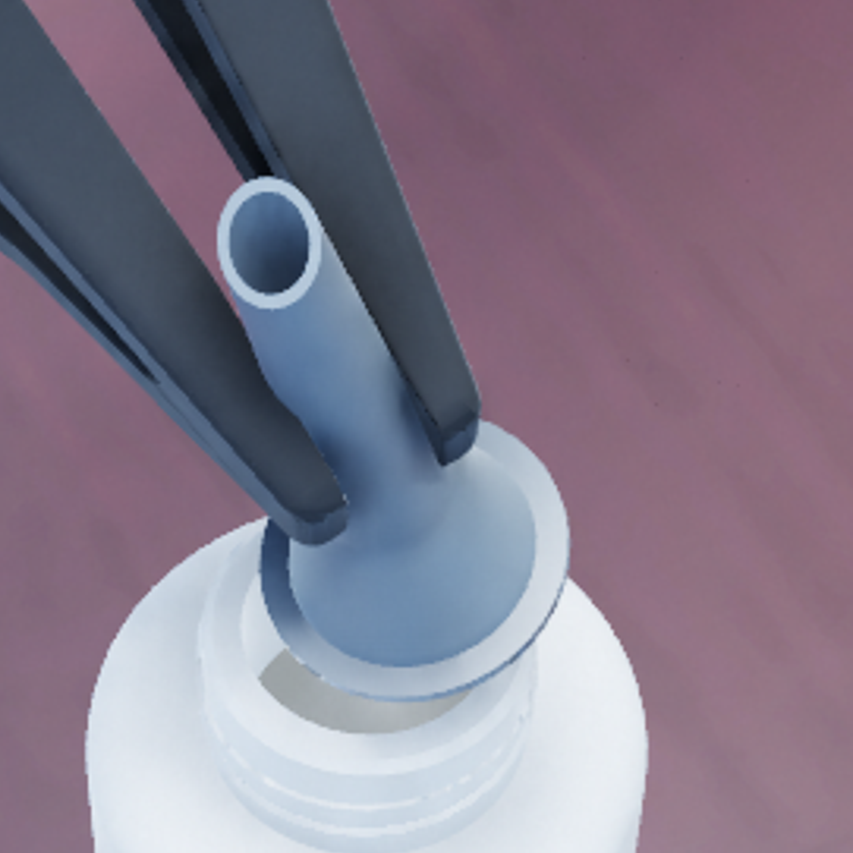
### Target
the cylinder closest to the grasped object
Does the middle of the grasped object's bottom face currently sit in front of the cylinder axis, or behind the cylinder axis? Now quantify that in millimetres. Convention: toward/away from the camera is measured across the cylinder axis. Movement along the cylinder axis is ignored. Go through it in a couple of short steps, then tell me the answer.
Leading end at (415,557), cylinder at (368,624)
Gap along the axis ≈ 9.9 mm
Pushed straight on, it lands at (413,631)
Its miss has a component of 6.8 px toward the viewer
Scale that way ≈ 11.39 px/mm
Offset = 6.8 / 11.39 = 0.6 mm
=> 0.6 mm in front

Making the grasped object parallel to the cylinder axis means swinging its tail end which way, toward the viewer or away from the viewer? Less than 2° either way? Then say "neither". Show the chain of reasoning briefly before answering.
Leading end at (415,557)
30 mm back along its center line: (327,370)
If it were straight, that would be at (419,307)
The difference has a component of 54.7 px toward the viewer
At about 12.35 px/mm, that's 54.7 / 12.35 = 4.4 mm
Its tail end leans asin(4.4 / 30) = 8° that way, so its leading end points away from the viewer
=> Away
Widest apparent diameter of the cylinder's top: 336 px
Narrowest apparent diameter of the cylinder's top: 283 px
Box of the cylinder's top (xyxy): [201, 484, 537, 769]
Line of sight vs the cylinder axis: 32°
